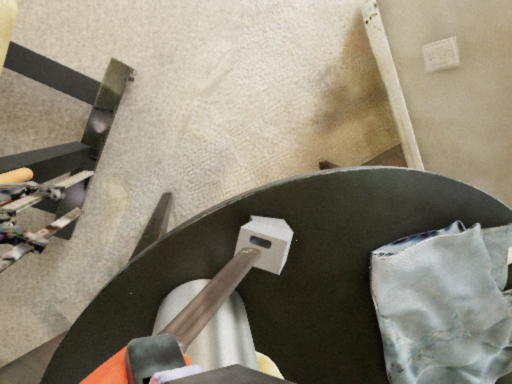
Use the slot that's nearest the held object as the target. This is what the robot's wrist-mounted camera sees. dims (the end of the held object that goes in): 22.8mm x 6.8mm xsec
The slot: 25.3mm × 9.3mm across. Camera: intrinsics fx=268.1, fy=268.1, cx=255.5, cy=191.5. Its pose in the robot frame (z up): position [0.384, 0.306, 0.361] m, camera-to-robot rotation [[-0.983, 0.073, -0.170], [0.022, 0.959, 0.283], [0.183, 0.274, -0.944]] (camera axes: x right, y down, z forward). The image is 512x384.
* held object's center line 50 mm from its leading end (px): (239, 265)

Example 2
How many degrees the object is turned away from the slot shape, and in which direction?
8° counterclockwise

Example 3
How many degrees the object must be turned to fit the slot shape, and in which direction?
8° clockwise
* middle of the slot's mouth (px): (260, 242)
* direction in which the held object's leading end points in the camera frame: [0.25, -0.07, 0.97]
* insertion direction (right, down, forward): [0.26, -0.05, 0.96]

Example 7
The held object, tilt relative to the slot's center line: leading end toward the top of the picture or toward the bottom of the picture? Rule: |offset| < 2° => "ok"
ok

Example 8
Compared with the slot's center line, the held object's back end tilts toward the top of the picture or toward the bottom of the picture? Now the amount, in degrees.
down, 1°

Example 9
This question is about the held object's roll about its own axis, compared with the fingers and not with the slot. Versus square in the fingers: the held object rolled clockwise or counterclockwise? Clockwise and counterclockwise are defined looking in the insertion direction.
counterclockwise

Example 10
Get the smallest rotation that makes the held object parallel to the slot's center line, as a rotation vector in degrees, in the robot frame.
[1, 1, 0]

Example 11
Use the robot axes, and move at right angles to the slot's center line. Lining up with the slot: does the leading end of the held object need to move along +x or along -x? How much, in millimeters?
-x, 7.2 mm

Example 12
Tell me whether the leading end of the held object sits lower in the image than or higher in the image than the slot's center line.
lower

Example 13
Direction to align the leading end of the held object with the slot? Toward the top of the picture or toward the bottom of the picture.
up

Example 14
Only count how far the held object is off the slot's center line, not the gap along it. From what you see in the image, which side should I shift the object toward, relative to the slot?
The right

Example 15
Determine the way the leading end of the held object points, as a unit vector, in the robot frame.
[-0.41, 0.22, -0.88]

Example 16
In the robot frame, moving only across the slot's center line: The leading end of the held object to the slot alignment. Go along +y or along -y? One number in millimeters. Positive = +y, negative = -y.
-9.2
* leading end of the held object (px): (253, 250)

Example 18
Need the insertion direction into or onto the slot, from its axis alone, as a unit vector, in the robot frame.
[-0.42, 0.23, -0.88]

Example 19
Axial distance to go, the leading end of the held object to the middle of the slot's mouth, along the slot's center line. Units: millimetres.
Can't tell exactly from this far: roughly 0 to 22 mm. A closer look would help.
